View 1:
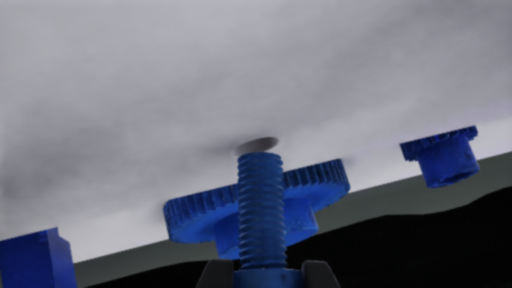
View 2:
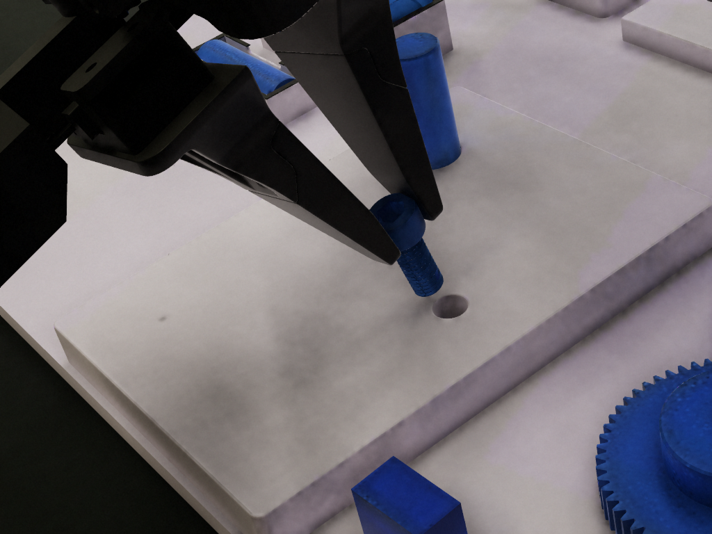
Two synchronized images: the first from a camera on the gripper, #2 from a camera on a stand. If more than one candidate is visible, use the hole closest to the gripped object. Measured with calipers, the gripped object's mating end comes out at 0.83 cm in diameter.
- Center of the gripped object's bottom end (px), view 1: (260, 159)
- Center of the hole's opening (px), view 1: (255, 148)
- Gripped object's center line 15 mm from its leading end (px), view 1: (263, 242)
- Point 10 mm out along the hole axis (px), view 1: (269, 197)
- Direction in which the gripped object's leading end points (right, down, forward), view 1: [-0.03, -0.94, 0.33]
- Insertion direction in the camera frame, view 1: [-0.27, -0.91, 0.31]
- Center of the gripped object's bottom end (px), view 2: (429, 285)
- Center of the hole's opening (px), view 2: (450, 306)
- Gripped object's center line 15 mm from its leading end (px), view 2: (408, 246)
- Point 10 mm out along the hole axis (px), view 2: (443, 275)
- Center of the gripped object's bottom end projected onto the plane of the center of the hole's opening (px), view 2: (431, 297)
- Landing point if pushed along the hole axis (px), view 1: (253, 137)

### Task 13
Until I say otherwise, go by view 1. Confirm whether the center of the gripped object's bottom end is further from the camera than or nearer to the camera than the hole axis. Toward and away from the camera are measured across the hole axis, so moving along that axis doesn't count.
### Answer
Nearer

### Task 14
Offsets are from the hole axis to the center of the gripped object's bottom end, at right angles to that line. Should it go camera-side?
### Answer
No.
